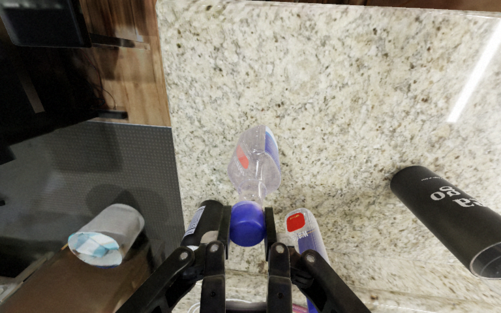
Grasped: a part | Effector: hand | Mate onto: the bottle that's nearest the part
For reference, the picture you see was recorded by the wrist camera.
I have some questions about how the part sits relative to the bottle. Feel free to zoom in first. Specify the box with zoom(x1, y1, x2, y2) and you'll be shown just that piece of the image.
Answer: zoom(210, 150, 310, 250)
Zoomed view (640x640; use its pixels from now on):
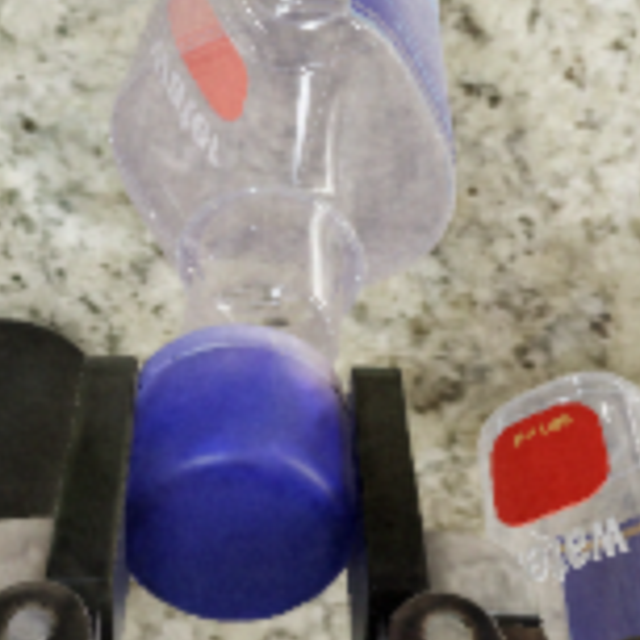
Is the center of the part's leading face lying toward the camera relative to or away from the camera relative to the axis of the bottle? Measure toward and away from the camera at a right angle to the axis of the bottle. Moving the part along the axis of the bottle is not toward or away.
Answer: toward
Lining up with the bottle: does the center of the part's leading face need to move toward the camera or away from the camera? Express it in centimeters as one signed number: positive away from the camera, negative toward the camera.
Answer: 0.65
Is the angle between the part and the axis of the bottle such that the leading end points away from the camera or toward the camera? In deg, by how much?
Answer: away, 2°
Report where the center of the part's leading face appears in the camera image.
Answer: (237, 412)
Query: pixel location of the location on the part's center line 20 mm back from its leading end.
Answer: (235, 524)
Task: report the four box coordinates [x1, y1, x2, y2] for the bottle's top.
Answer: [181, 273, 340, 400]
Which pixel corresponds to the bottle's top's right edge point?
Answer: (340, 350)
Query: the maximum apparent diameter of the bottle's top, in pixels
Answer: 160 px
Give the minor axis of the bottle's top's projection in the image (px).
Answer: 124 px
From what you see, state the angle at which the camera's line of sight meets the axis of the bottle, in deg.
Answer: 40°
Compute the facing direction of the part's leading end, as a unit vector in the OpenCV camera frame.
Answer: [0.00, -0.42, 0.91]
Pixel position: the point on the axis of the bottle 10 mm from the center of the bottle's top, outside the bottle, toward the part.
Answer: (254, 382)
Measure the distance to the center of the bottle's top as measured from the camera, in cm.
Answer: 19.6 cm
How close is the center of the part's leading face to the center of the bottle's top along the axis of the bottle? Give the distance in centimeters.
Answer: 2.36 cm
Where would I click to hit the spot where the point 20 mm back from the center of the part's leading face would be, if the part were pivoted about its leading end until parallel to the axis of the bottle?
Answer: (221, 527)
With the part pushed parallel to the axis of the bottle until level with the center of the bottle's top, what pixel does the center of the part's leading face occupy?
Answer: (253, 304)
